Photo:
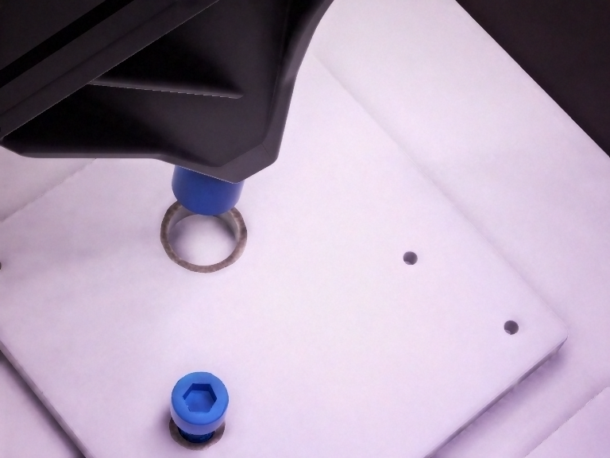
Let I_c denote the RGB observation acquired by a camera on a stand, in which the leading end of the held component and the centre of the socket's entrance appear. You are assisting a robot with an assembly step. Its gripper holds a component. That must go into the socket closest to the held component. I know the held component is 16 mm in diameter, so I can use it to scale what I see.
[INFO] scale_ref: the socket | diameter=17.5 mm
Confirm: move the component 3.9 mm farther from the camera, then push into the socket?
Not yet. Tilt the component's back end 5° left and 7° closer to the camera, pivoting on its bottom. Then make that move, and guide it straight in.
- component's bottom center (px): [206, 186]
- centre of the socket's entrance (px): [203, 232]
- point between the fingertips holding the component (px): [250, 131]
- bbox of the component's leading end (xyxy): [171, 157, 241, 216]
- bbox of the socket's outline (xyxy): [167, 200, 238, 265]
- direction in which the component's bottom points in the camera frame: [-0.19, 0.52, 0.83]
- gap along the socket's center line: 33.2 mm
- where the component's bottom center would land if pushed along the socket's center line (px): [200, 247]
